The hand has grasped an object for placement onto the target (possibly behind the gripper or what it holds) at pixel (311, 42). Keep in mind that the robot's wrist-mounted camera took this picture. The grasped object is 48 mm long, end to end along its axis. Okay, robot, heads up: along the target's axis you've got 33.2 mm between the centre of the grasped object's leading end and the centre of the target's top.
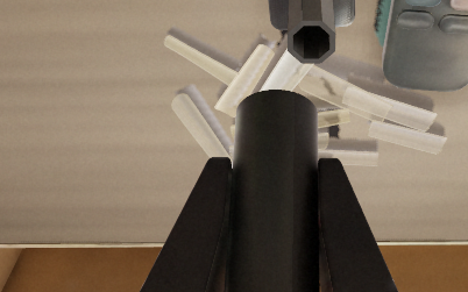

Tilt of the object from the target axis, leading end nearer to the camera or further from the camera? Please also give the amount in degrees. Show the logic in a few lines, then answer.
Leading end at [276, 115]
30 mm back along its center line: [273, 247]
If it were straight, that would be at [270, 213]
The difference has a component of 39.5 px further from the camera
At about 4.21 px/mm, that's 39.5 / 4.21 = 9.4 mm
Its tail end leans asin(9.4 / 30) = 18° that way, so its leading end points nearer to the camera
So: Nearer, 18°
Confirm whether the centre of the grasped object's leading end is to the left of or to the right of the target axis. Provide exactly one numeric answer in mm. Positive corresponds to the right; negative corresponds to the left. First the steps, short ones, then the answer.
Leading end at [276, 115], target at [311, 42]
Gap along the axis ≈ 33.2 mm
Pushed straight on, it lands at [281, 42]
Its miss has a component of 29.9 px to the left
Scale that way ≈ 3.98 px/mm
Offset = 29.9 / 3.98 = 7.5 mm
So: -7.5
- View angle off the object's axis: 52°
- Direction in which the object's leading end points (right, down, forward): [0.02, -0.77, 0.63]
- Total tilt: 18°
